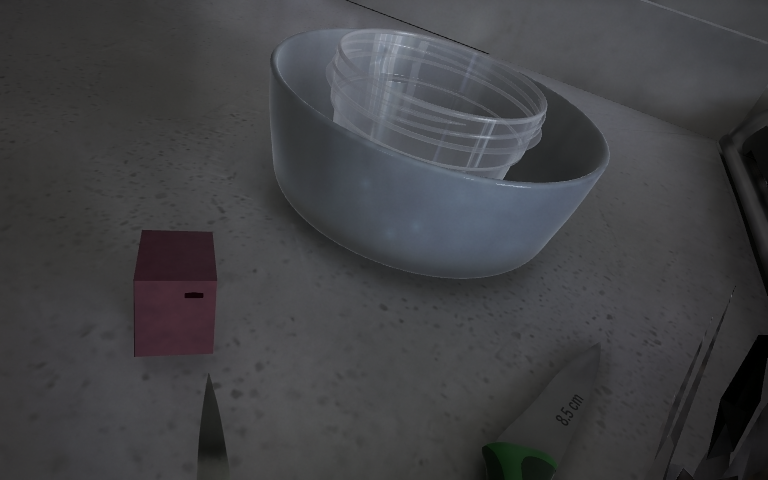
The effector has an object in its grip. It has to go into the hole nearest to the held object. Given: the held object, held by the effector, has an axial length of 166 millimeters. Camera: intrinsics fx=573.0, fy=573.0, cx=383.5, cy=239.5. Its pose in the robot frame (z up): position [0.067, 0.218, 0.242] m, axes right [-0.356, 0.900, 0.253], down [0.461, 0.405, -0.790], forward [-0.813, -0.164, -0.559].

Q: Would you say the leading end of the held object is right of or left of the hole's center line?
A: right

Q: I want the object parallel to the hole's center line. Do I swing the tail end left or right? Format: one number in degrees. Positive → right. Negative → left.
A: 0

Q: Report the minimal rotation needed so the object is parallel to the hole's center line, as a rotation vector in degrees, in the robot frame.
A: [-2, 3, 1]

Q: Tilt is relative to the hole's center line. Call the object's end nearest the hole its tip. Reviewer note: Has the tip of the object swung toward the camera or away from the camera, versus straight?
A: The tip has swung 4° away from the camera.

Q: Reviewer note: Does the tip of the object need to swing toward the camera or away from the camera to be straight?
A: The tip needs to swing 4° toward the camera.

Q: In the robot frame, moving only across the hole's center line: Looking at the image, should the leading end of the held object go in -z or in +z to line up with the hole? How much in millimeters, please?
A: +z, 3.0 mm

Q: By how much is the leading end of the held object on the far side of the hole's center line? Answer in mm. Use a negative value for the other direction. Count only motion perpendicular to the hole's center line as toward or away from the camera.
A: 3.4

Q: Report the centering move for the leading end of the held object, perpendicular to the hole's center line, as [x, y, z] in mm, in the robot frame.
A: [1.3, -3.1, 3.0]

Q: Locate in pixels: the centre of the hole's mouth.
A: (193, 295)

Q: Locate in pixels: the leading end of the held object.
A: (208, 373)

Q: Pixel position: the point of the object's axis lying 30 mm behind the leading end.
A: (212, 458)

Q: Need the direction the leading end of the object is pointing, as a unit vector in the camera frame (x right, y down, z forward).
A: [-0.30, -0.35, 0.89]

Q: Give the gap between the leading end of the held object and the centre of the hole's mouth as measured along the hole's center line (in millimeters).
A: 33.3 mm

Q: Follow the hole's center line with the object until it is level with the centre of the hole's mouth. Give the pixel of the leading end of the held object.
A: (204, 304)

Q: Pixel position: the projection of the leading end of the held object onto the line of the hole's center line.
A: (195, 363)

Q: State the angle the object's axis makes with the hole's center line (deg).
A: 4 deg
